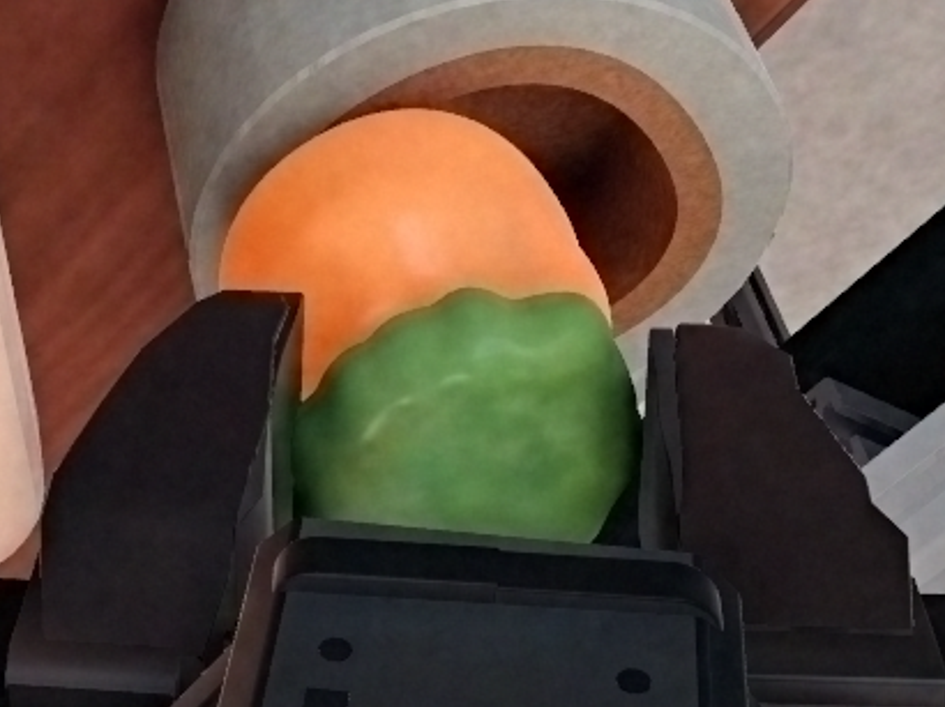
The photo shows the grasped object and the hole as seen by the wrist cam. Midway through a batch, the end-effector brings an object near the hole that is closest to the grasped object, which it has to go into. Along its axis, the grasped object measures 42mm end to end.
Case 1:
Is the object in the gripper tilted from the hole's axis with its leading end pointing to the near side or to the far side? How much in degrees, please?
Far side, 20.7 degrees

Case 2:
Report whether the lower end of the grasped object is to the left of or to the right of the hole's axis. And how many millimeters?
Left, 10.8 mm

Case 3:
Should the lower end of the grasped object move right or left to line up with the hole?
Right

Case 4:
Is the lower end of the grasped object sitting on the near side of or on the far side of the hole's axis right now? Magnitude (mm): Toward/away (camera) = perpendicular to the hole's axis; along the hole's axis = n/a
Near side, 6.1 mm
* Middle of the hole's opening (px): (493,229)
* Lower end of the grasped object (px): (402,277)
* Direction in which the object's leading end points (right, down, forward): [-0.04, -0.34, 0.94]
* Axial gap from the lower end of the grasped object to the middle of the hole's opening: 8.3 mm
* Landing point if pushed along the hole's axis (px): (386,221)
